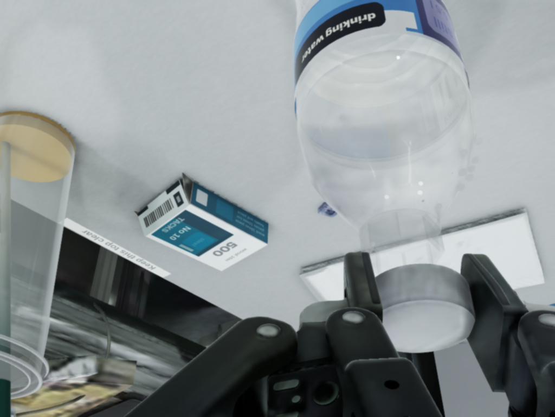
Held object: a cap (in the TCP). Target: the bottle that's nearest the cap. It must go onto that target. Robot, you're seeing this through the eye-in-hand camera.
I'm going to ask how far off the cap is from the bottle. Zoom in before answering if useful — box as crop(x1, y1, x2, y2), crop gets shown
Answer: crop(290, 170, 490, 370)
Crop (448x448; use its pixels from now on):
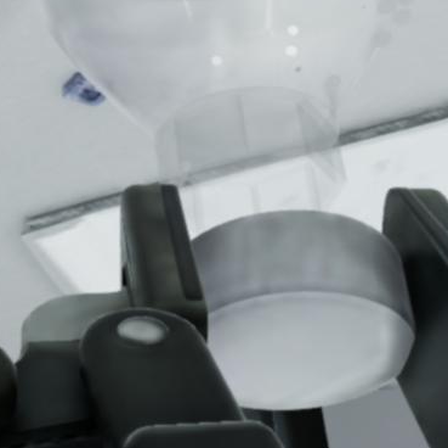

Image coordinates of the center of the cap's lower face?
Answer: (281, 273)

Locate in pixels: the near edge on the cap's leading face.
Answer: (271, 206)

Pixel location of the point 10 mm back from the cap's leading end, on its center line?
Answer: (290, 342)

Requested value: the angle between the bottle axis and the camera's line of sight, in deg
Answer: 59

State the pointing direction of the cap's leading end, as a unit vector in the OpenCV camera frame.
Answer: [0.04, -0.75, 0.65]

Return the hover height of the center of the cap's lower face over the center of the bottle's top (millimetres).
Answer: 11.6

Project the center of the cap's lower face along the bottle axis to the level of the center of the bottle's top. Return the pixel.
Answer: (269, 195)

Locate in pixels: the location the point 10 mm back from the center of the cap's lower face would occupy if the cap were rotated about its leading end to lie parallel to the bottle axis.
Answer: (292, 346)

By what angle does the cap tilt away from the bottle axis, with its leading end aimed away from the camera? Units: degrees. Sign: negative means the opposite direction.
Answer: 5

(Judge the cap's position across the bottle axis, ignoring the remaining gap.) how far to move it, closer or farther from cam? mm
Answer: closer, 0.6 mm

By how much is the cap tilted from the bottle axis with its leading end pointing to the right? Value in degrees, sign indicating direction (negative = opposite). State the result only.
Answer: 1
